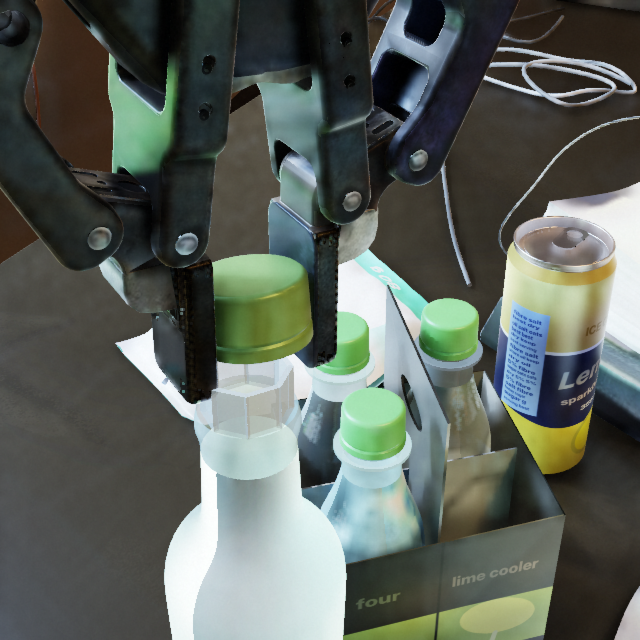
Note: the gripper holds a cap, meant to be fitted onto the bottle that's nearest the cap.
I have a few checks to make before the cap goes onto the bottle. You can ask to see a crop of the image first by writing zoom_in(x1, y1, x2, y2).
zoom_in(160, 220, 380, 440)
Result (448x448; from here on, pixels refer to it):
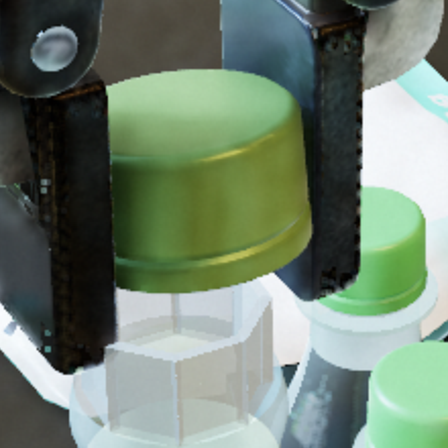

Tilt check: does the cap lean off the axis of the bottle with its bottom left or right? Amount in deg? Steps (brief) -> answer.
Bottom at (193, 240)
10 mm back along its center line: (183, 160)
If it were straight, that would be at (189, 167)
The difference has a component of 5.6 px left
At about 8.92 px/mm, that's 5.6 / 8.92 = 0.6 mm
Its upper end leans asin(0.6 / 10) = 3° that way, so its bottom points right
Answer: 3 degrees right

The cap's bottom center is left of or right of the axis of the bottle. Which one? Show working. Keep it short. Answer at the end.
Bottom at (193, 240), bottle at (173, 300)
Gap along the axis ≈ 5.5 mm
Pushed straight on, it lands at (194, 278)
Its miss has a component of 21.7 px right
Scale that way ≈ 8.71 px/mm
Offset = 21.7 / 8.71 = 2.5 mm
Answer: right

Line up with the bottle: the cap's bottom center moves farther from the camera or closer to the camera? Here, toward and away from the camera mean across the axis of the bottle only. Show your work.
Bottom at (193, 240), bottle at (173, 300)
Gap along the axis ≈ 5.5 mm
Pushed straight on, it lands at (194, 278)
Its miss has a component of 20.8 px farther from the camera
Scale that way ≈ 5.16 px/mm
Offset = 20.8 / 5.16 = 4.0 mm
Answer: closer

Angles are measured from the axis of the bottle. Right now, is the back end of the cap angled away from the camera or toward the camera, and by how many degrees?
Away from the camera, 10 degrees

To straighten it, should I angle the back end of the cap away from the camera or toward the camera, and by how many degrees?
Toward the camera, 10 degrees

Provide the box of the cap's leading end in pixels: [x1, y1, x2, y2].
[72, 190, 312, 294]

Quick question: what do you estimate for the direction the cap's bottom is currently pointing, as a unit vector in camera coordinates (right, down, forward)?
[0.08, 0.91, 0.41]

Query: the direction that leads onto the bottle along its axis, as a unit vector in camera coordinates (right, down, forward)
[0.00, 0.83, 0.56]
